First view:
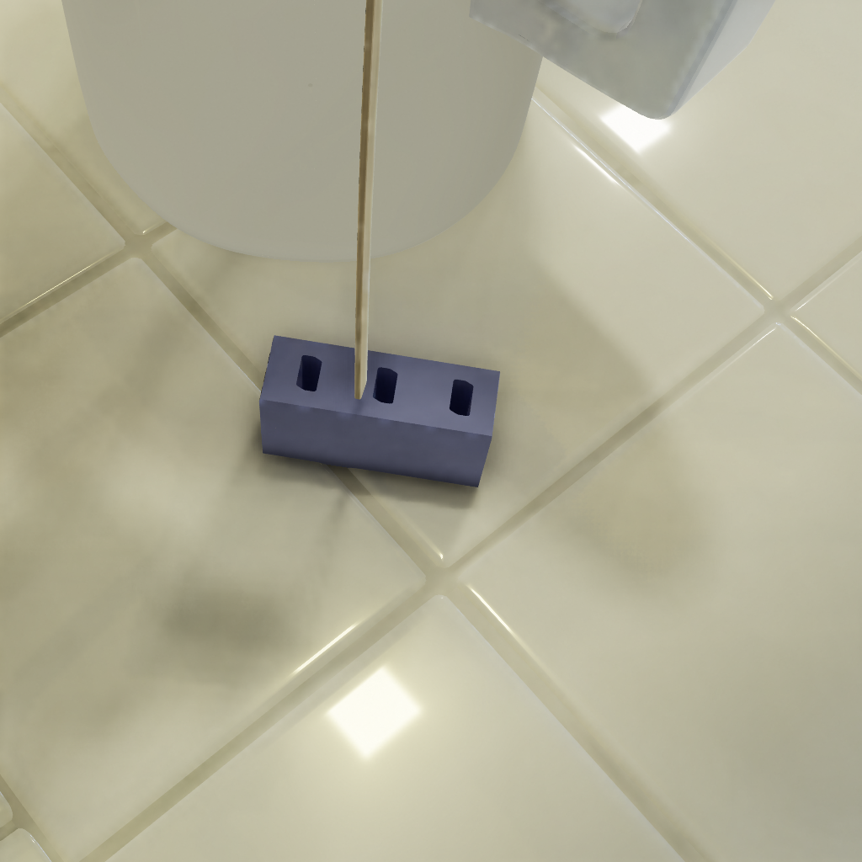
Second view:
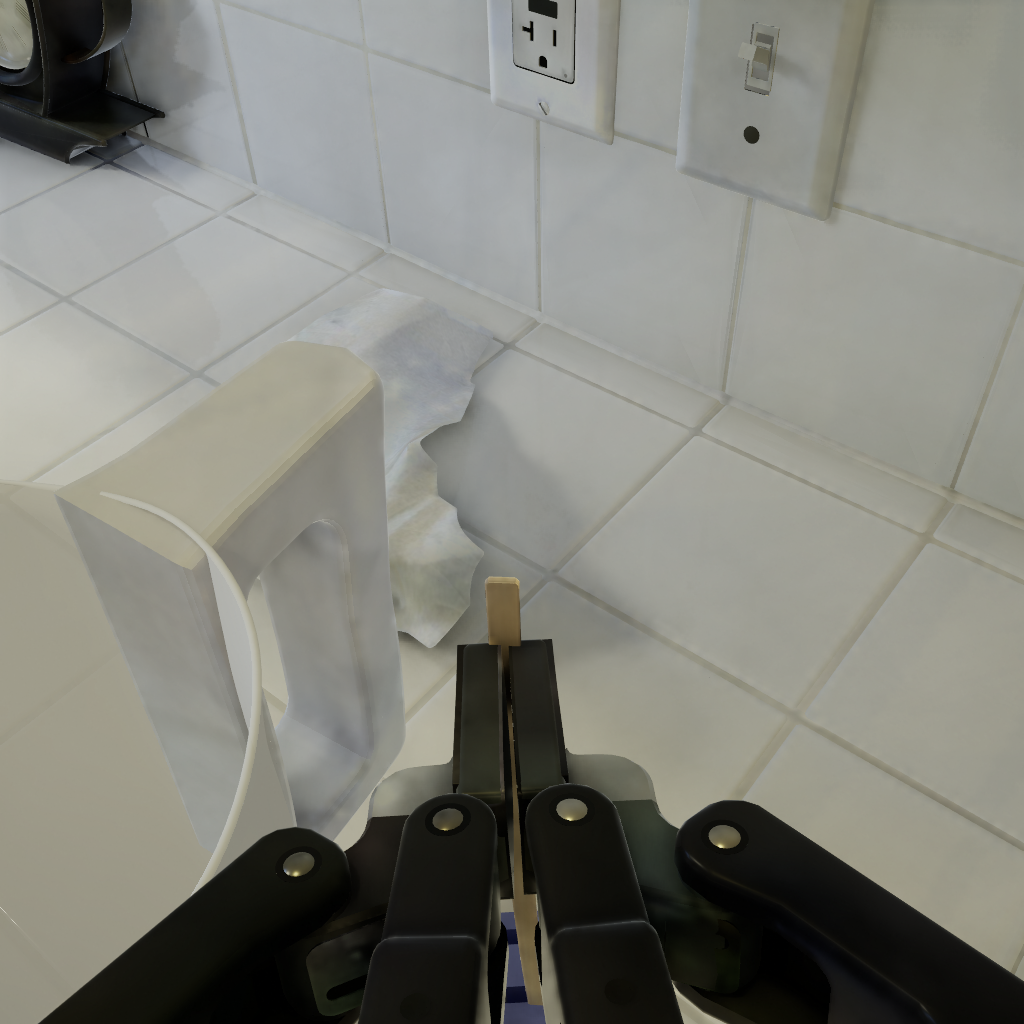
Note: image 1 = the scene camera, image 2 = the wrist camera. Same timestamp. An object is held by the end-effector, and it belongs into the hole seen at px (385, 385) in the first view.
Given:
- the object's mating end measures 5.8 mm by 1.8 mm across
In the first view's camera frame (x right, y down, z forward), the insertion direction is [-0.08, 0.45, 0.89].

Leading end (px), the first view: x=360, y=389
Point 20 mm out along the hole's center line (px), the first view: x=390, y=336
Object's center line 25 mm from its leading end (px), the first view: x=364, y=323
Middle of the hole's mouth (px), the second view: x=518, y=994
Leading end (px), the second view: x=537, y=1002
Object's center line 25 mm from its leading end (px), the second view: x=534, y=967
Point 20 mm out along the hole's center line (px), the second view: x=516, y=965
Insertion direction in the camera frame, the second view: [0.03, 0.70, 0.71]
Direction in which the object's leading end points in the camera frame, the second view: [0.05, 0.69, 0.72]
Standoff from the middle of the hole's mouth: 5.8 mm
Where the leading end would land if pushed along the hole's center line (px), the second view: x=537, y=1010
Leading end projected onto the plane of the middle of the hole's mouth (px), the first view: x=359, y=402
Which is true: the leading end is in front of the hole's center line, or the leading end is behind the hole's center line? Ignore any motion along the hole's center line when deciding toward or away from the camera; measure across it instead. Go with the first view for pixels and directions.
In front
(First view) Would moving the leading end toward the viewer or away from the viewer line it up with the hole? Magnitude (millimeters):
4.8 mm away
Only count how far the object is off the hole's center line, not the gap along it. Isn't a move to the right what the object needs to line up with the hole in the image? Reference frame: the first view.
Yes
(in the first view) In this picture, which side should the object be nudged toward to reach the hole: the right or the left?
It should be nudged toward the right.
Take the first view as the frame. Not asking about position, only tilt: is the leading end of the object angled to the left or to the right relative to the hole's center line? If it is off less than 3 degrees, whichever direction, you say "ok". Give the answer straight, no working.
ok
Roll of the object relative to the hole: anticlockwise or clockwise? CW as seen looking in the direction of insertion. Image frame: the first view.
Clockwise
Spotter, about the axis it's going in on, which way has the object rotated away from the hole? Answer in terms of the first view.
Clockwise
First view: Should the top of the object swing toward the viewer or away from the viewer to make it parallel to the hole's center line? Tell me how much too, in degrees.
1.1 degrees toward
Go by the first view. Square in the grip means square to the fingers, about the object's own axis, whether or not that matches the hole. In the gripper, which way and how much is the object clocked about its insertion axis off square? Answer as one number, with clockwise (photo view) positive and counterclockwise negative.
7.0°
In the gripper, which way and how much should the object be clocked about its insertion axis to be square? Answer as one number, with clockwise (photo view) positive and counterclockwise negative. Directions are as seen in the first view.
-7.0°
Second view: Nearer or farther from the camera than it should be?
nearer
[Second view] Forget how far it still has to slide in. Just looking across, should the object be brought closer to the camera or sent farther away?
farther away
